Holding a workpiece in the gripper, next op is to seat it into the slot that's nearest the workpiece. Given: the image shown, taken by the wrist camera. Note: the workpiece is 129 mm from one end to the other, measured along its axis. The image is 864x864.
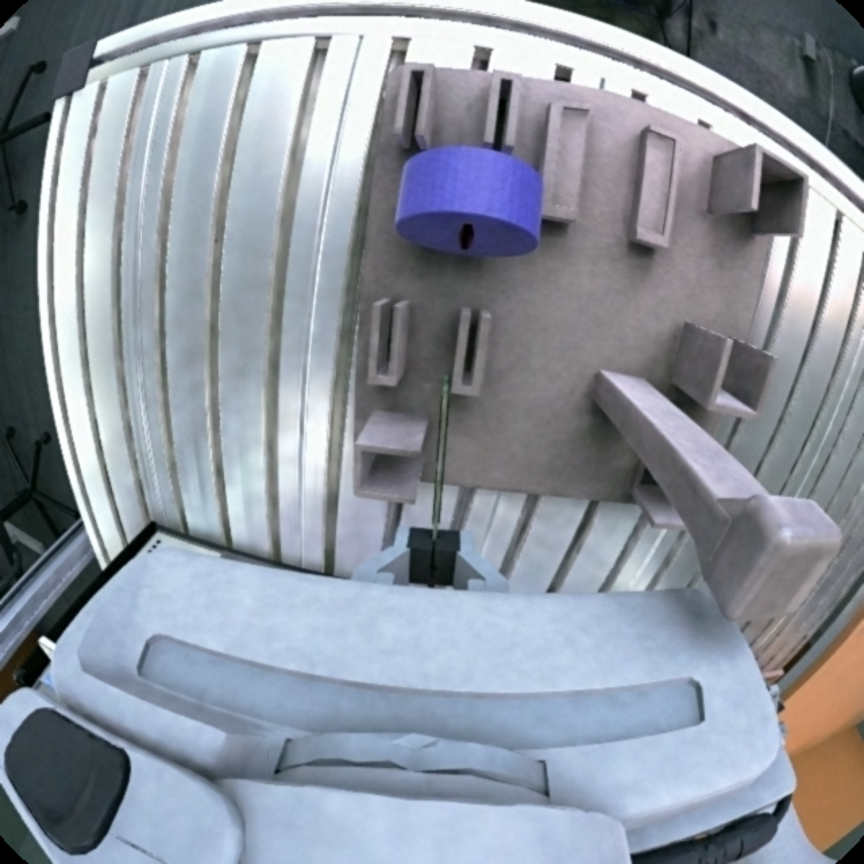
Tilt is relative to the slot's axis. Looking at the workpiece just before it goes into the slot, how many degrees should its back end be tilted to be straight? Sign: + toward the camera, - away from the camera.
+10°
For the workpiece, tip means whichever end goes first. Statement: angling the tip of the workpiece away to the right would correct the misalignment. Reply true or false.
true
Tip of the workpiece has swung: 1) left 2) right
1
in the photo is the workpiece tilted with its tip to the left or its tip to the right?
left
